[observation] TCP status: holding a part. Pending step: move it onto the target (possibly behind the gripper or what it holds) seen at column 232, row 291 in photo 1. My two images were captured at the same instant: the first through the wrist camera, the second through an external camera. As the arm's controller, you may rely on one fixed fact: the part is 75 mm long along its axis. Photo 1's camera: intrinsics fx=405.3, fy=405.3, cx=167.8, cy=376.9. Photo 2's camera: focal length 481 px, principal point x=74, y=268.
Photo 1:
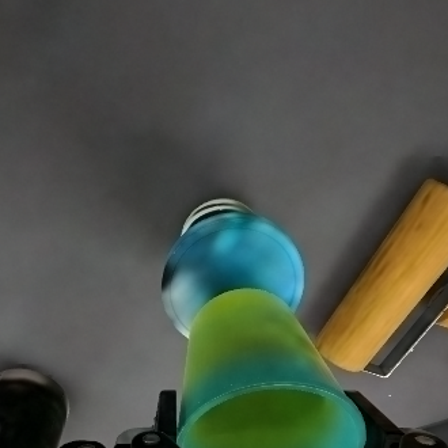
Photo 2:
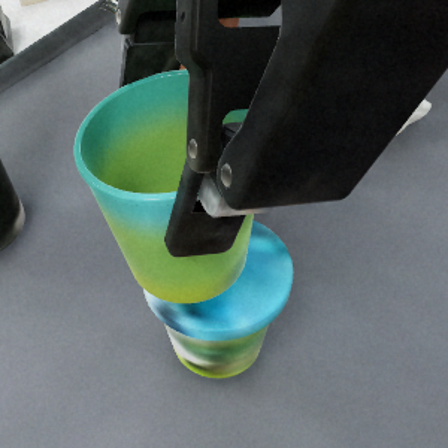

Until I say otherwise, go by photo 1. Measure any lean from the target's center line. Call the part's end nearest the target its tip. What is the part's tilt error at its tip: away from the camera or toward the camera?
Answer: The tip is off by 2° toward the camera.
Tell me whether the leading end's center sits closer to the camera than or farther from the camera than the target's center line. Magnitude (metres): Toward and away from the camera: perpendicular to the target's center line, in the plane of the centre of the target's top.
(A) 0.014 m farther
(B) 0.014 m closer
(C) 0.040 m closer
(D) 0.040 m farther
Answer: A
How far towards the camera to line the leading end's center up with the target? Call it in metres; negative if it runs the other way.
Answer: 0.014
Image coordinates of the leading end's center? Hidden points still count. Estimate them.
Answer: x=241, y=333
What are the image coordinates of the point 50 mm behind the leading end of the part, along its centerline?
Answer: x=256, y=404
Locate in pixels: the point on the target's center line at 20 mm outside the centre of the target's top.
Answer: x=236, y=310
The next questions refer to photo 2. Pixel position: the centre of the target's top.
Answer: x=213, y=266
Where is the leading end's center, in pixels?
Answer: x=187, y=257
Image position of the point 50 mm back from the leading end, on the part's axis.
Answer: x=174, y=180
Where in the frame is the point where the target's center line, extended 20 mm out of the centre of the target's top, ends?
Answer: x=213, y=240
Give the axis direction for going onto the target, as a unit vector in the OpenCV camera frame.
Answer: [0.24, 0.59, 0.77]
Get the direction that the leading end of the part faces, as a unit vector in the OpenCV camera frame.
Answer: [0.27, 0.57, 0.77]
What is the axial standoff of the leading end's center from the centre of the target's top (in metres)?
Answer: 0.018 m
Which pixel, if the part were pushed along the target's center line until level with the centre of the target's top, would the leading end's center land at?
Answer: x=189, y=280
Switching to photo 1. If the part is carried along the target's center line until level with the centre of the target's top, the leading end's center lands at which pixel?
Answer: x=237, y=315
